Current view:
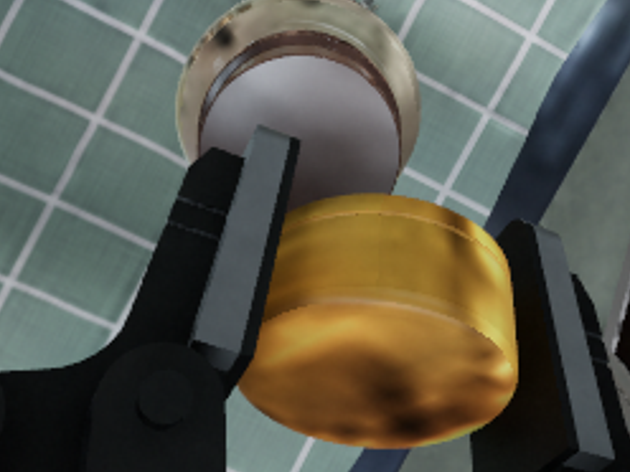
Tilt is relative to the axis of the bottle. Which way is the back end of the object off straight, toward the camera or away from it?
Away from the camera, by 30°.
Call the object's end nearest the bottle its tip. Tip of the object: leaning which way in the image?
Right
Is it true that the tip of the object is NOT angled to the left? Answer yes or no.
yes
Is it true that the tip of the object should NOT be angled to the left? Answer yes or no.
no
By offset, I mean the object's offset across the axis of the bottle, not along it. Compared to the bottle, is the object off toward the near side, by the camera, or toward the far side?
Toward the far side, 17.8 mm.
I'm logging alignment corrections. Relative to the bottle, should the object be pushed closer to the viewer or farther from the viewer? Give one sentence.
It should be pushed closer to the viewer.
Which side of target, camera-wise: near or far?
Far.
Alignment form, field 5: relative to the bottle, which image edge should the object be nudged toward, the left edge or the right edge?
Left edge
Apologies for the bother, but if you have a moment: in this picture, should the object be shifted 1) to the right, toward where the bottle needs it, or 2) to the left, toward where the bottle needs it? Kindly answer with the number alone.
2
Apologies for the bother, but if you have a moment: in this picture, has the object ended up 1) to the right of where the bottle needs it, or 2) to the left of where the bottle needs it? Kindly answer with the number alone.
1
